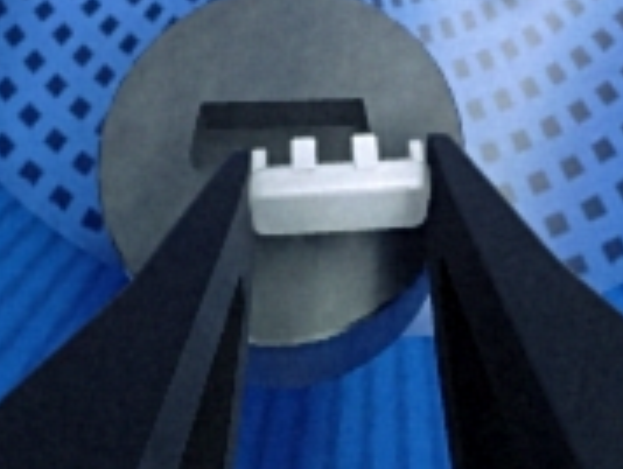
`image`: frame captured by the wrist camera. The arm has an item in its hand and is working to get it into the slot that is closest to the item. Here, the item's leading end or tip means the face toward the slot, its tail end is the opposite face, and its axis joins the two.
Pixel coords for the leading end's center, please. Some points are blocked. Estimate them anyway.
(338, 210)

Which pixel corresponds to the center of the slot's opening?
(281, 132)

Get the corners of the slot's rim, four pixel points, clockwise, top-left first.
(195, 102), (368, 97), (373, 164), (188, 170)

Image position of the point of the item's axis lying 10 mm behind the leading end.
(338, 179)

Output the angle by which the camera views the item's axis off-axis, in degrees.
22

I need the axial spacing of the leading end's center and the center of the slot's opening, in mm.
3

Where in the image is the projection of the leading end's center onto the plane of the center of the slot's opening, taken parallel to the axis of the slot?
(338, 217)

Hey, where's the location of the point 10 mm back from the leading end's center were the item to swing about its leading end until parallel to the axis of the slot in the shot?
(339, 181)

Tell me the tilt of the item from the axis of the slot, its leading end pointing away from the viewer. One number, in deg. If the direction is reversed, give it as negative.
-1

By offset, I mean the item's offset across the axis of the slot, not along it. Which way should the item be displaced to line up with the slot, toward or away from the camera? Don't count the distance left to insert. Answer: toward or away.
away

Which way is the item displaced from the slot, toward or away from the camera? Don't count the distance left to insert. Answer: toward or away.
toward

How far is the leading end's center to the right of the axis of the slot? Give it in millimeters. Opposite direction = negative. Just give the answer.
8

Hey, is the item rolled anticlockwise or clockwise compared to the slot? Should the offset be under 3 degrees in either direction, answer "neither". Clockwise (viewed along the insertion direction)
neither

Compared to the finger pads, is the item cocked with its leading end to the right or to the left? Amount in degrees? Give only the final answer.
0 degrees
